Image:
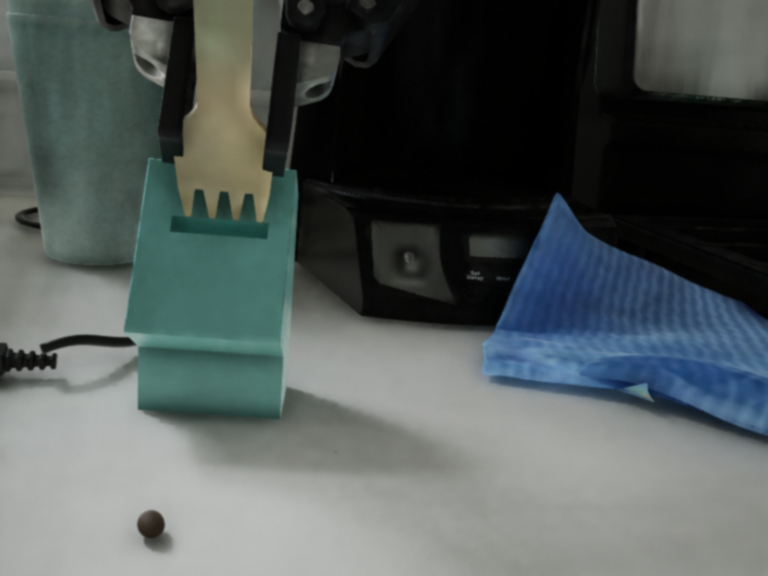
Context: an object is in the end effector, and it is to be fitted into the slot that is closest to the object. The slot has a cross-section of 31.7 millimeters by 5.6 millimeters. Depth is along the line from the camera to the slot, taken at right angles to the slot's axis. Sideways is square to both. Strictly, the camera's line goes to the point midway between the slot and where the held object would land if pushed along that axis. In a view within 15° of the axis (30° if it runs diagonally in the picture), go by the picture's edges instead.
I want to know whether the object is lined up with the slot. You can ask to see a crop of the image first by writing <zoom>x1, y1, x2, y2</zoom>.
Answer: <zoom>40, 0, 400, 360</zoom>
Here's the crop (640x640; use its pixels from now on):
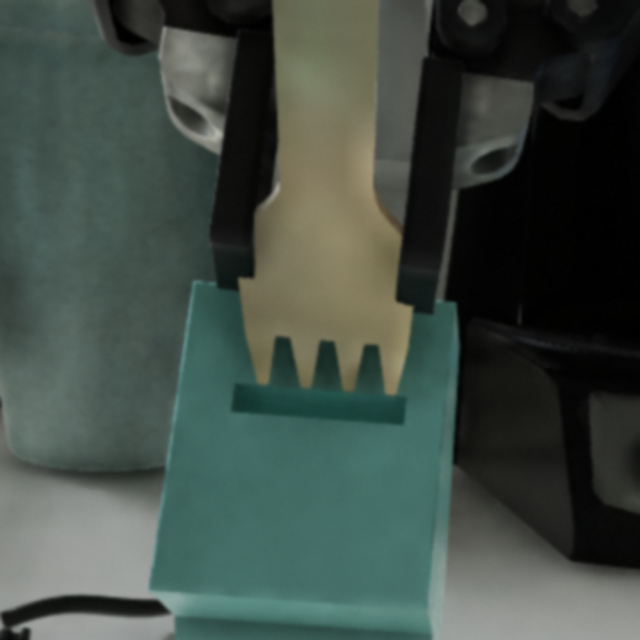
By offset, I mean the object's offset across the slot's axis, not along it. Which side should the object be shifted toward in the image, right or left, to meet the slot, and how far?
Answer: Left, 2.6 mm
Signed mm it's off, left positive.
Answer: -2.6 mm
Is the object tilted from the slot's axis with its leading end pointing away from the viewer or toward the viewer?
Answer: Toward
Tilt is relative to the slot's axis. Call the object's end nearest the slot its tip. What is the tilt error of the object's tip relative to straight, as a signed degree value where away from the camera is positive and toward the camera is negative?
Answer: -15°
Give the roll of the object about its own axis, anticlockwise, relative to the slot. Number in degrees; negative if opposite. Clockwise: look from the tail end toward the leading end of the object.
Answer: 2
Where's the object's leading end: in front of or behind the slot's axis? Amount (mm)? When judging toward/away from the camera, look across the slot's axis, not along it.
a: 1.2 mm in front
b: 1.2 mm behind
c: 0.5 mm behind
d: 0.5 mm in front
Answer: b
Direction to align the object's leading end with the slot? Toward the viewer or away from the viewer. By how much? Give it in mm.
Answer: 1.2 mm toward
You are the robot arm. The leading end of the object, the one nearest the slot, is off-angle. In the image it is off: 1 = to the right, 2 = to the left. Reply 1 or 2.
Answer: 2
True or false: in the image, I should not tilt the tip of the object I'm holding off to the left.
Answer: True
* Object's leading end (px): (327, 385)
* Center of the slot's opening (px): (319, 404)
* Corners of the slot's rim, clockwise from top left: (234, 383), (406, 396), (404, 425), (230, 411)
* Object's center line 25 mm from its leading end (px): (327, 294)
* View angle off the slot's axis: 21°
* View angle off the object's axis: 37°
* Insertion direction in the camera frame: [-0.07, 0.27, 0.96]
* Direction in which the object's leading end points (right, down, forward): [-0.16, 0.54, 0.83]
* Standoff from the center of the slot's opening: 5.0 mm
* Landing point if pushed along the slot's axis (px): (330, 394)
